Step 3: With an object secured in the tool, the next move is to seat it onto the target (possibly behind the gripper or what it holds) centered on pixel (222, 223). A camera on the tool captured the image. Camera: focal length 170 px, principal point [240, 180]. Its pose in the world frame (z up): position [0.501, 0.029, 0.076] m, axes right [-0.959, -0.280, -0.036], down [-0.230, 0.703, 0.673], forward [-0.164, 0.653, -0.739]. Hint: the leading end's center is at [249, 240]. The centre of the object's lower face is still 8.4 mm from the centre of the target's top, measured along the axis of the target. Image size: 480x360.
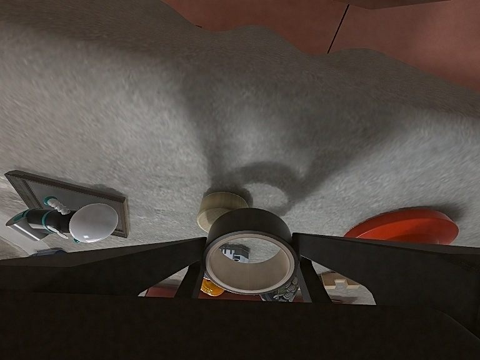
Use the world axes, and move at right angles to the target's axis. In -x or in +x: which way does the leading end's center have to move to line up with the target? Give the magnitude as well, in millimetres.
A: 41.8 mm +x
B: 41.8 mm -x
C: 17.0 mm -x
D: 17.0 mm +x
D

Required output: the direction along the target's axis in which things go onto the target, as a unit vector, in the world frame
[0.00, 0.00, -1.00]

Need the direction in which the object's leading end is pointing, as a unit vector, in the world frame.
[-0.09, 0.25, -0.96]

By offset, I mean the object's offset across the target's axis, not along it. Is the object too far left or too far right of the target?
right

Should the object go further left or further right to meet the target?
left

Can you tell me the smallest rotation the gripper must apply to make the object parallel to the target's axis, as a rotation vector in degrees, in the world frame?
[-15, -5, 0]

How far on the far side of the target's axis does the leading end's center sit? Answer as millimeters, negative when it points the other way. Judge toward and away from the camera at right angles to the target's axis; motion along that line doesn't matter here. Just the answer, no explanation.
3.5

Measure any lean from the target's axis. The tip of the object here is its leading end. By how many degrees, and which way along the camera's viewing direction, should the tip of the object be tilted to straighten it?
15.4° toward the camera

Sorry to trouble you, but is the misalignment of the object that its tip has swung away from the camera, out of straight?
Yes
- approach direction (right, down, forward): [0.04, -0.67, 0.74]
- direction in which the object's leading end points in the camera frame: [0.05, -0.45, 0.89]
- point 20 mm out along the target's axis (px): [218, 256]
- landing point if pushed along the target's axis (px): [249, 228]
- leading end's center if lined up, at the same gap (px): [221, 236]
